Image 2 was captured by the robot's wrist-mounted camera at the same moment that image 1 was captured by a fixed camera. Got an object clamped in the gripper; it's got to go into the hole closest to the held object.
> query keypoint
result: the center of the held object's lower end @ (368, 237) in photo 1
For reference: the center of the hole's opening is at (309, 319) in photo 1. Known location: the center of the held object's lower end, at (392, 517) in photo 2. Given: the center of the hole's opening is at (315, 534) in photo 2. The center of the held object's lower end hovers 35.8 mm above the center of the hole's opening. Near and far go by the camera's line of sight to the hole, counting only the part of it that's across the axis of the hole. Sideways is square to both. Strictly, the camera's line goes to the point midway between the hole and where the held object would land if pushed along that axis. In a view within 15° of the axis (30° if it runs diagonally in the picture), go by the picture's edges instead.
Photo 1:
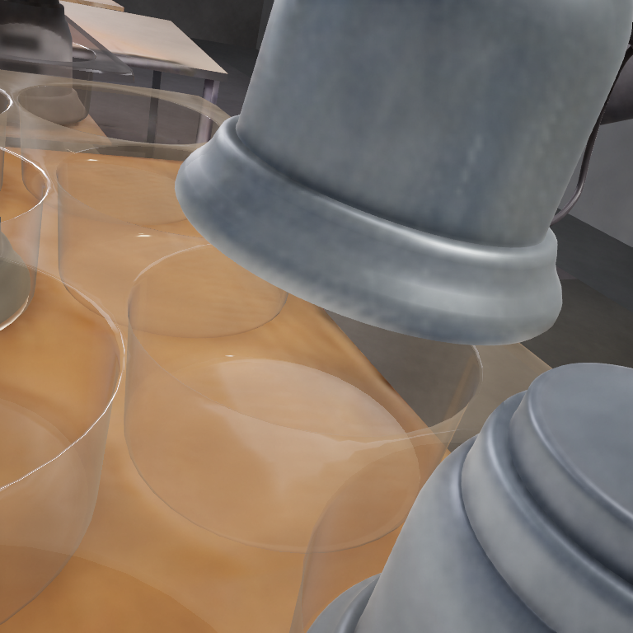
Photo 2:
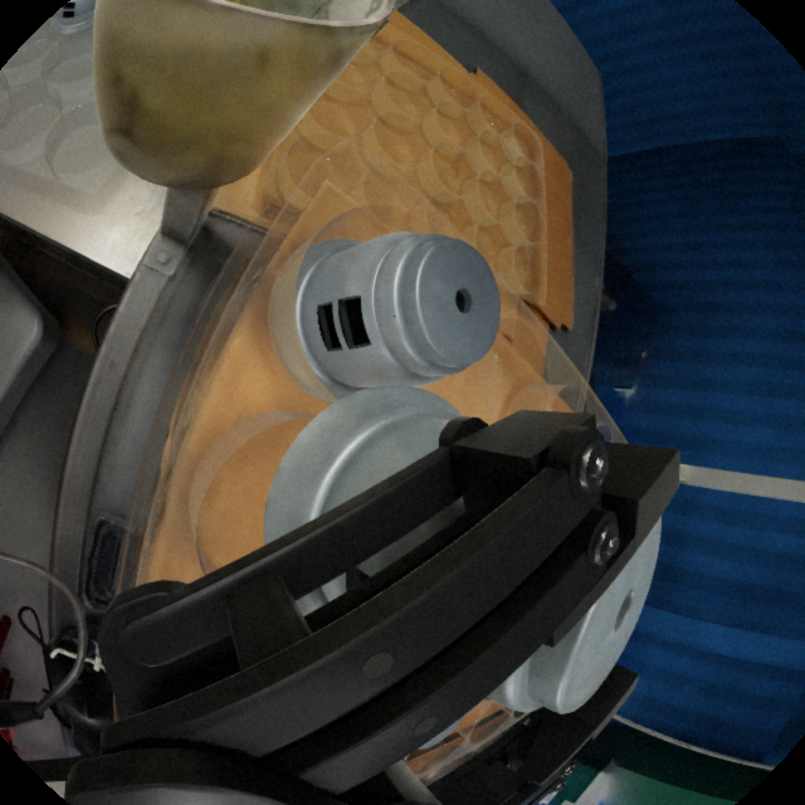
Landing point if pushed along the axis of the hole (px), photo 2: (340, 489)
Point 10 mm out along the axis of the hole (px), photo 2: (327, 543)
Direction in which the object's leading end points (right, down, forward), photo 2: [-0.60, -0.03, 0.80]
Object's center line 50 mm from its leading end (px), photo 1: (450, 16)
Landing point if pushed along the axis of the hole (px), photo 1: (333, 363)
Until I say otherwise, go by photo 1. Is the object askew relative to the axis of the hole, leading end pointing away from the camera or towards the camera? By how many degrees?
Towards, 1 degree
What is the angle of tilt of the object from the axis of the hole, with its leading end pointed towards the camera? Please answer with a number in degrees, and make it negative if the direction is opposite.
1
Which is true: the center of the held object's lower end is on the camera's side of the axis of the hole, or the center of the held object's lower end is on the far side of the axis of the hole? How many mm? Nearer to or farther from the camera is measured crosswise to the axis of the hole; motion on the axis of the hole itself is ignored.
Camera's side, 19.9 mm
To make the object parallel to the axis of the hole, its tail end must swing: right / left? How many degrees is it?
Left, 5 degrees
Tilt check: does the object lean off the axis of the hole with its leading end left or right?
Left
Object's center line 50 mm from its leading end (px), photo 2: (507, 568)
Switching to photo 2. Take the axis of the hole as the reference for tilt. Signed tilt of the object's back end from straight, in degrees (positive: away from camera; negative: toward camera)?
-5°
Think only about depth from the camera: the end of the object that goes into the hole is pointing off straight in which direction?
Away from the camera
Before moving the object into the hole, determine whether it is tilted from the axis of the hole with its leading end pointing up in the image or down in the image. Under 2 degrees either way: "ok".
ok
